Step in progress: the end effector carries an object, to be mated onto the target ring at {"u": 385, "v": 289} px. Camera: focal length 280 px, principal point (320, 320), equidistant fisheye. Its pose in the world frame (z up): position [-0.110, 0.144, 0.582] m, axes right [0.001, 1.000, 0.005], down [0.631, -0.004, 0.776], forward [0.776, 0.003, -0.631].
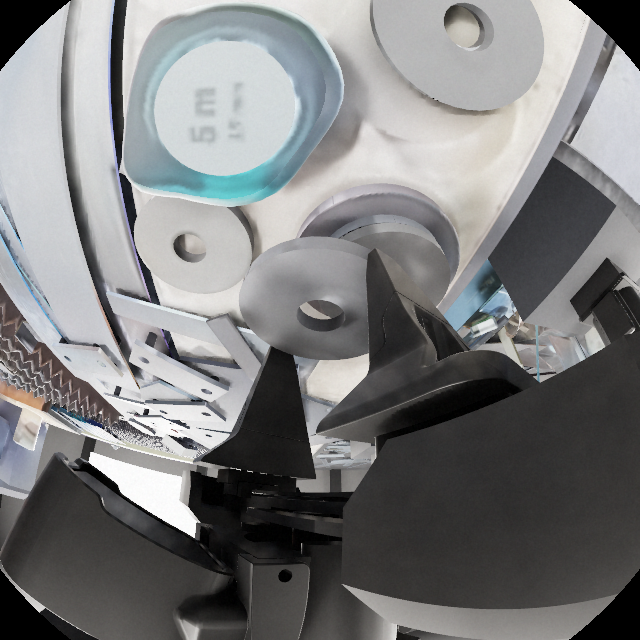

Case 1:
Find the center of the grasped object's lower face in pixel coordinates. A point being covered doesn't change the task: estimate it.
(322, 304)
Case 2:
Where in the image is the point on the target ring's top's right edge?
(450, 282)
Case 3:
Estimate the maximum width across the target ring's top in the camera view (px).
136
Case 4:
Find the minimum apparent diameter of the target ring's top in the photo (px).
97
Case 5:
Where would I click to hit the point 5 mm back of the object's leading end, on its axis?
(321, 312)
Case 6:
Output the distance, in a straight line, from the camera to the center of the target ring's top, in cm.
15.1 cm
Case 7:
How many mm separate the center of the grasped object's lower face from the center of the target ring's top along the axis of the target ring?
18 mm
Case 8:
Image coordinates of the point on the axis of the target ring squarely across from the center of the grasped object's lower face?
(390, 315)
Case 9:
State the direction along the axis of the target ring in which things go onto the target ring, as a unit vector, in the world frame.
[0.00, 0.00, -1.00]
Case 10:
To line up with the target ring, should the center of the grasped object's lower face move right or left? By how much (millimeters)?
32 mm right
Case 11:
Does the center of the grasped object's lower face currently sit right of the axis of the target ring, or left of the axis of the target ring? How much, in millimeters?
32 mm left
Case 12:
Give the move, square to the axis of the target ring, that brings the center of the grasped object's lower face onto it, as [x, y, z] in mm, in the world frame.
[8.5, 34.0, 0.0]
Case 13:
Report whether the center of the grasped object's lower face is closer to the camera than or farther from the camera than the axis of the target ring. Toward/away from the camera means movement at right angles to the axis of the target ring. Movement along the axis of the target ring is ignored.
Closer
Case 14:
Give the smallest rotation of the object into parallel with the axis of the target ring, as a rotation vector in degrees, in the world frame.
[-5, 0, 0]
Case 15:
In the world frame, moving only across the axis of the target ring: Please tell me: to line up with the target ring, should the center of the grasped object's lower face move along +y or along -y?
+y
